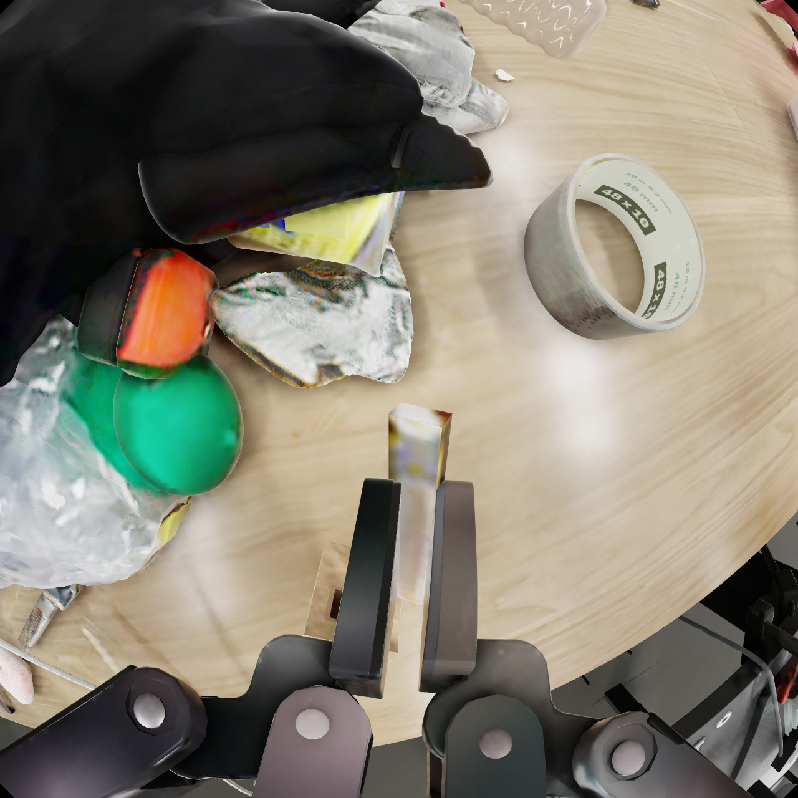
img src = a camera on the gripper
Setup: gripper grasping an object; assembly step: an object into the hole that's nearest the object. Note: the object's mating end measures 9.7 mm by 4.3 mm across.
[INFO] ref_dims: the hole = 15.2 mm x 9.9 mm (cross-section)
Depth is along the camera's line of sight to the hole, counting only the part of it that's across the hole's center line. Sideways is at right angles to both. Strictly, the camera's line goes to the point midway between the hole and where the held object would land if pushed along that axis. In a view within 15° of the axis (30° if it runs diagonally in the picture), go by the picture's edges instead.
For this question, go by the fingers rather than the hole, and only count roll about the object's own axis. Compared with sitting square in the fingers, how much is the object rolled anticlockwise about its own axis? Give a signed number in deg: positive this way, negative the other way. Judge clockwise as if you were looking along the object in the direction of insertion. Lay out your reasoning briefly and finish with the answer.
Across its leading end, its midline runs from [392, 588] to [424, 601]
Square in the fingers, that would run from [390, 593] to [425, 595]
So it's rolled about 22° clockwise
So: -22
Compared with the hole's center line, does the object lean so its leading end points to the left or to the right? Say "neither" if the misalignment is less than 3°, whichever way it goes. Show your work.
Leading end at [408, 595]
50 mm back along its center line: [415, 447]
If it were straight, that would be at [487, 455]
The difference has a component of 68.4 px to the left
At about 5.74 px/mm, that's 68.4 / 5.74 = 11.9 mm
Its rear end leans asin(11.9 / 50) = 14° that way, so its leading end points to the right
So: right
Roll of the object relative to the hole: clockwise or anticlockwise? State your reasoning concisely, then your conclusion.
Across its leading end, its midline runs from [392, 588] to [424, 601]
Matched to the hole, that would run from [390, 594] to [425, 595]
So it's rolled about 23° clockwise
So: clockwise
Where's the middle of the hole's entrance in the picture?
[358, 608]
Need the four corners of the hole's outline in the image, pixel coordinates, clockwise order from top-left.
[335, 588], [386, 599], [383, 628], [329, 617]
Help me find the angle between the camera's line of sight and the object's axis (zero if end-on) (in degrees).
30°
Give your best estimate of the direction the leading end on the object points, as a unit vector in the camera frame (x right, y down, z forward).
[-0.01, 0.86, 0.52]
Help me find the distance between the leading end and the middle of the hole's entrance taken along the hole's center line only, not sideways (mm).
13.3 mm
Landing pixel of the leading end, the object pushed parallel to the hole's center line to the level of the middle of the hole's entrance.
[394, 615]
